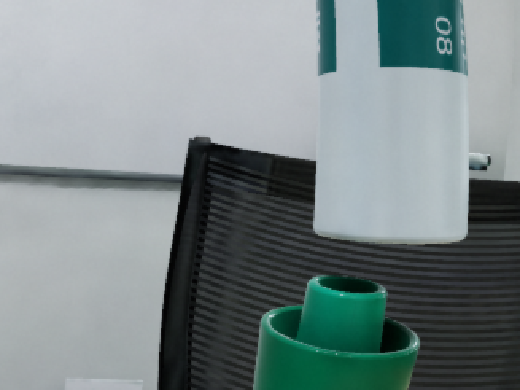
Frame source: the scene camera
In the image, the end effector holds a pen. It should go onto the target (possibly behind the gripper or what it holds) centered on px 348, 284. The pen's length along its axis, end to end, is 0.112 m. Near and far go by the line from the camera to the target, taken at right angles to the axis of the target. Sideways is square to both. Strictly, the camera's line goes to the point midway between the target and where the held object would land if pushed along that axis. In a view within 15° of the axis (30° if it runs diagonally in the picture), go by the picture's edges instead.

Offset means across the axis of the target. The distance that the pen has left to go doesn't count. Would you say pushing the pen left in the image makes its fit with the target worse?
No

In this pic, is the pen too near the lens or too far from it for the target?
Too far

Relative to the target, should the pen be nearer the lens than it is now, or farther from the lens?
Nearer

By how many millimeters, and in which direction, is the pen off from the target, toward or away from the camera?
3.5 mm away from the camera

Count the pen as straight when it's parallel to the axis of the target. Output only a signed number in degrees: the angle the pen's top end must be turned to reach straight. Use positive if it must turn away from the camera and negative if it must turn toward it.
-4

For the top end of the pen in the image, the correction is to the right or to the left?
right

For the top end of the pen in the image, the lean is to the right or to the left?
left
